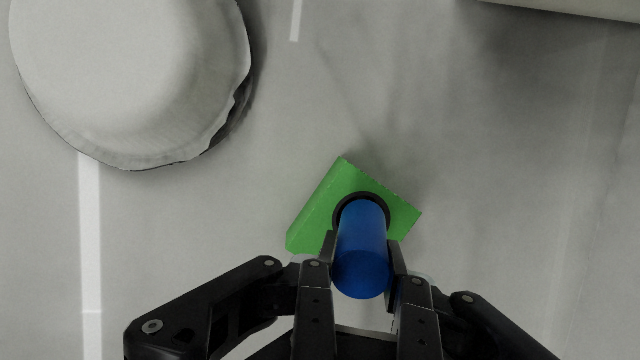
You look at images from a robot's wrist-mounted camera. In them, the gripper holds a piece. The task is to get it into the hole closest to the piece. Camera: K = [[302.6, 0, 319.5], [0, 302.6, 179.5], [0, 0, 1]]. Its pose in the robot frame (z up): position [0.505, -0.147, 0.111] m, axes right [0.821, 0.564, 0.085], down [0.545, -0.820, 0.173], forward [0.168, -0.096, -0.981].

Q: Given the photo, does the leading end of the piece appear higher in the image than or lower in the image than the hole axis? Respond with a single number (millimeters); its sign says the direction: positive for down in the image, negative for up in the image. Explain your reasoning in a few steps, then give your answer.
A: Leading end at [362, 219], hole at [361, 220]
Gap along the axis ≈ 4.3 mm
Pushed straight in, it lands at [361, 217]
Its miss has a component of 3.0 px up in the image
Scale that way ≈ 1.4 px/mm
Offset = 3.0 / 1.4 = 2.1 mm
Answer: -2.1

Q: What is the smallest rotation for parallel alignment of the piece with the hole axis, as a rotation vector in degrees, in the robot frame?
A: [-16, 6, 0]

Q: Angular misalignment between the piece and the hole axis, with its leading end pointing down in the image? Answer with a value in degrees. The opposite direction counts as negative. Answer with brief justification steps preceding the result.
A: Leading end at [362, 219]
50 mm back along its center line: [360, 262]
If it were straight, that would be at [384, 248]
The difference has a component of 14.9 px down in the image
At about 1.83 px/mm, that's 14.9 / 1.83 = 8.1 mm
Its tail end leans asin(8.1 / 50) = 9° that way, so its leading end points up in the image
Answer: -9

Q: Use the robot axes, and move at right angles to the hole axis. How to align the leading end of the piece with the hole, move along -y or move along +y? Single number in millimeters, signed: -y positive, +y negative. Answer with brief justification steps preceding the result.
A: Move right ≈ 0.0 mm, along [0.82, 0.57, 0.00]
Move down in the image ≈ 2.1 mm, along [0.57, -0.82, 0.00]
y: 0.0 × 0.57 + 2.1 × -0.82 = -1.7 mm
Answer: 1.7

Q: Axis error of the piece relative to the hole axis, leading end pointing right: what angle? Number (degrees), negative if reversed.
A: 14

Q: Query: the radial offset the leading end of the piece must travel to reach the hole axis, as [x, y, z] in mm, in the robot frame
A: [1.2, -1.7, 0.0]
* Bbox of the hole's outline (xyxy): [336, 195, 386, 244]
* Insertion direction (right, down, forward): [-0.09, -0.17, 0.98]
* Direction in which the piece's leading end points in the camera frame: [0.15, -0.33, 0.93]
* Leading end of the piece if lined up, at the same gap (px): [362, 222]
